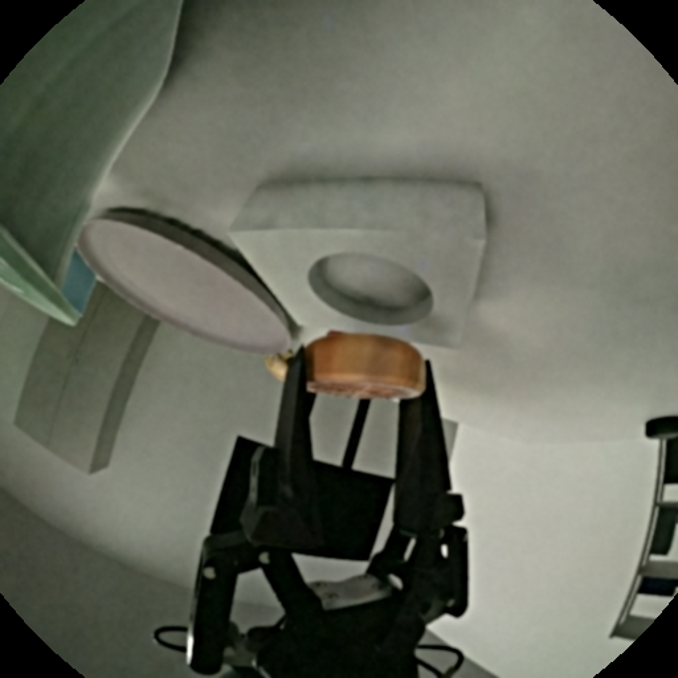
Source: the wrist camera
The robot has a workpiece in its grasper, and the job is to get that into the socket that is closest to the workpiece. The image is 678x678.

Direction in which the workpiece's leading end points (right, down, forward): [0.08, -0.95, 0.30]
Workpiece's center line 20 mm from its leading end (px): (360, 391)
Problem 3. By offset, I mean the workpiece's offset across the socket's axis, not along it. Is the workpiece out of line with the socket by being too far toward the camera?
No
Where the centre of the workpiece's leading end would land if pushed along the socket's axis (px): (374, 304)
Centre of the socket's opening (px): (369, 294)
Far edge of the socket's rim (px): (362, 321)
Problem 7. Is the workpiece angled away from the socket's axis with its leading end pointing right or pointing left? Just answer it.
Left
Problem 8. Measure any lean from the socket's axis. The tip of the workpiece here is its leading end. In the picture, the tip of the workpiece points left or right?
left
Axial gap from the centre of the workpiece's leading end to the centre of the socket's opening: 23 mm
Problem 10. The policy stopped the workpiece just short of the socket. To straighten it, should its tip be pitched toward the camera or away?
Its tip should be pitched away from the camera.
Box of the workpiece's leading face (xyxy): [310, 329, 416, 360]
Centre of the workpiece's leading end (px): (363, 347)
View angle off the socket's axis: 60°
